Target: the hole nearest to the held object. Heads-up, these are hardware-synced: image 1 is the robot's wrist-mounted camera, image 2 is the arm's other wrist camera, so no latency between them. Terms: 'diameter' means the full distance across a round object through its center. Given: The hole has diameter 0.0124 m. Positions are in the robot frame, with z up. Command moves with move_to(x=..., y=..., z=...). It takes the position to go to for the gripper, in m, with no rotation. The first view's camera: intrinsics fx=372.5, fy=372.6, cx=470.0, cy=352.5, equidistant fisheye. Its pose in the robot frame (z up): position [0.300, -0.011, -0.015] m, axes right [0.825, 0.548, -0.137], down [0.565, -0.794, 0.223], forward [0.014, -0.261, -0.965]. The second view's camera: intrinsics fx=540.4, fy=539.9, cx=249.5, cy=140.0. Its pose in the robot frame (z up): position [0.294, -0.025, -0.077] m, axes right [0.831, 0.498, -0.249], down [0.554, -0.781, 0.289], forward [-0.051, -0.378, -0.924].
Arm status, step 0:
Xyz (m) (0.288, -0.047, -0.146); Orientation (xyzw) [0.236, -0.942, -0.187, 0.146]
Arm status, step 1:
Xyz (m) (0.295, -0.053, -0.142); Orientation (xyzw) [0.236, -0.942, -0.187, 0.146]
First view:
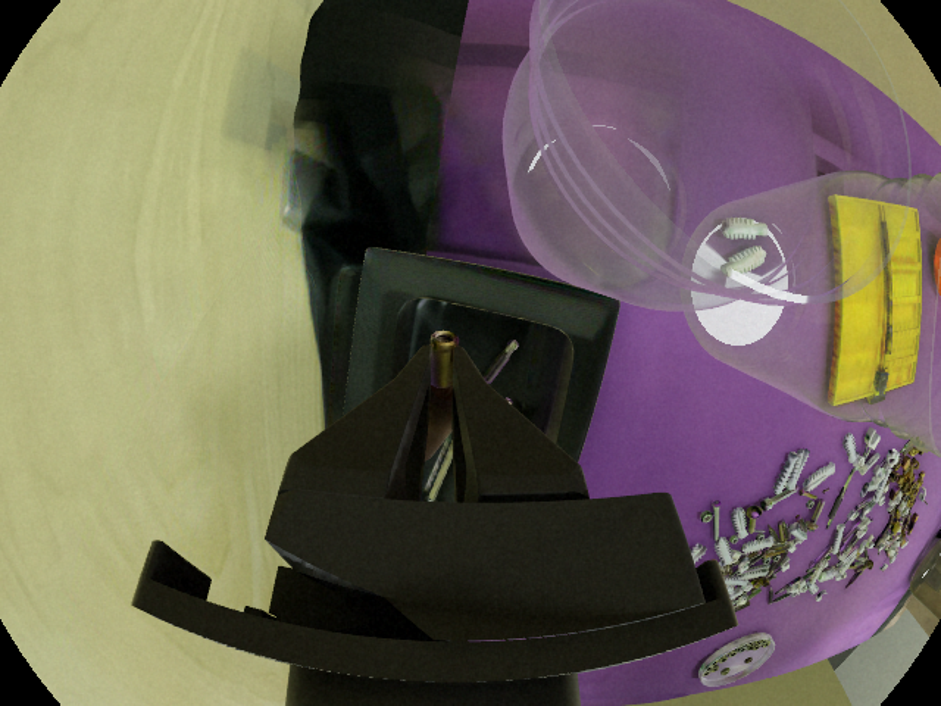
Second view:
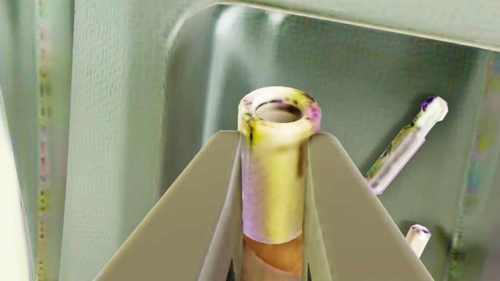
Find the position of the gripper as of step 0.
(0.288, -0.047, -0.146)
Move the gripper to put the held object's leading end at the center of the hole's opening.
move_to(x=0.298, y=-0.056, z=-0.145)
